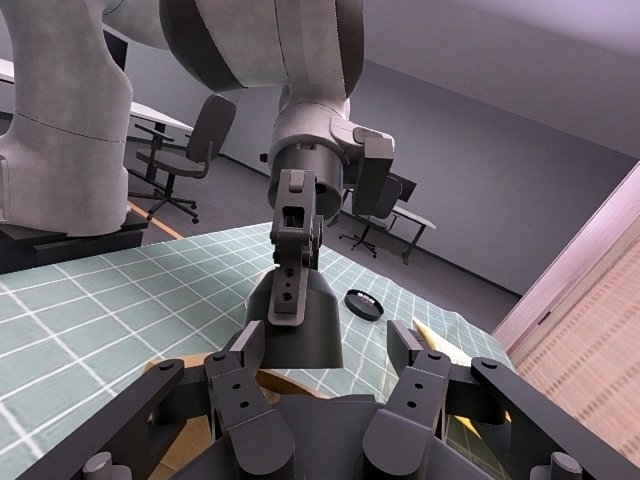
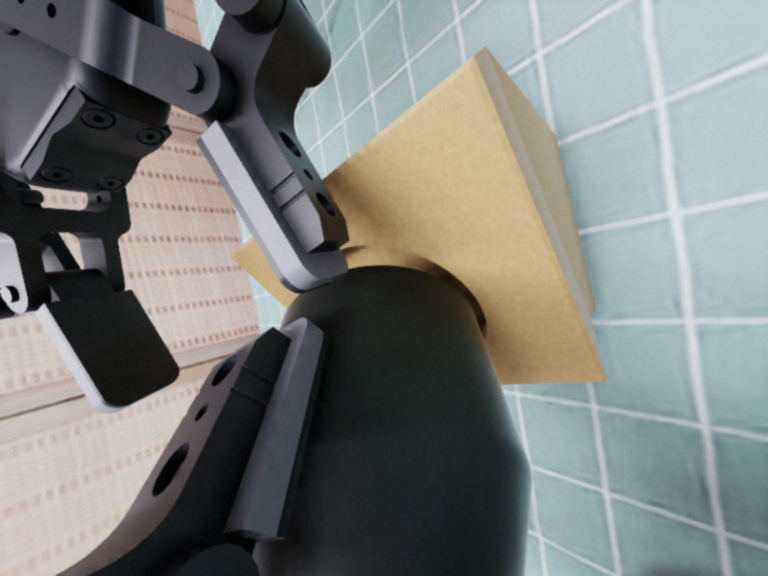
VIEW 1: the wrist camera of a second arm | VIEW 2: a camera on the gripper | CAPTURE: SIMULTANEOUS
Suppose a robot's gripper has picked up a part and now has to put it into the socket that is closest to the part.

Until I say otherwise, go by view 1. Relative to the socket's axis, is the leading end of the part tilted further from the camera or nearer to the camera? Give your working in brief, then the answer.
If it were straight, the part would be seen about 82° from end-on
It's seen about 89° from end-on
Its rear end leans 89 - 82 = 7° further from the camera, so its leading end points nearer to the camera
Final answer: nearer
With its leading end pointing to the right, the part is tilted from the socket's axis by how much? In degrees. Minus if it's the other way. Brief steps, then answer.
Leading end at [290, 368]
20 mm back along its center line: [292, 338]
If it were straight, that would be at [301, 340]
The difference has a component of 9.7 px to the left
At about 1.33 px/mm, that's 9.7 / 1.33 = 7.3 mm
Its rear end leans asin(7.3 / 20) = 21° that way, so its leading end points to the right
Final answer: 21
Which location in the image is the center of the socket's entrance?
[282, 391]
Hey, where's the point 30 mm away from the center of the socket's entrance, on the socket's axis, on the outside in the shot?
[299, 347]
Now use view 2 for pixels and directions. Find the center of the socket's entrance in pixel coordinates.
[391, 320]
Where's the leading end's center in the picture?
[379, 348]
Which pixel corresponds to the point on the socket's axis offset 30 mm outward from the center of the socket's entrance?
[365, 382]
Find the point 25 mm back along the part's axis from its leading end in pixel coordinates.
[381, 408]
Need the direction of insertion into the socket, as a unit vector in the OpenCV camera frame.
[0.33, -0.67, 0.67]
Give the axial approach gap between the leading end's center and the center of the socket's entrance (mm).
15.2
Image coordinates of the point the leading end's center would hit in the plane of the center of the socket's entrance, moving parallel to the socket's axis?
[391, 319]
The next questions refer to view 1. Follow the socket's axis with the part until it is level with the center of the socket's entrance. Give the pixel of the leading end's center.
[281, 390]
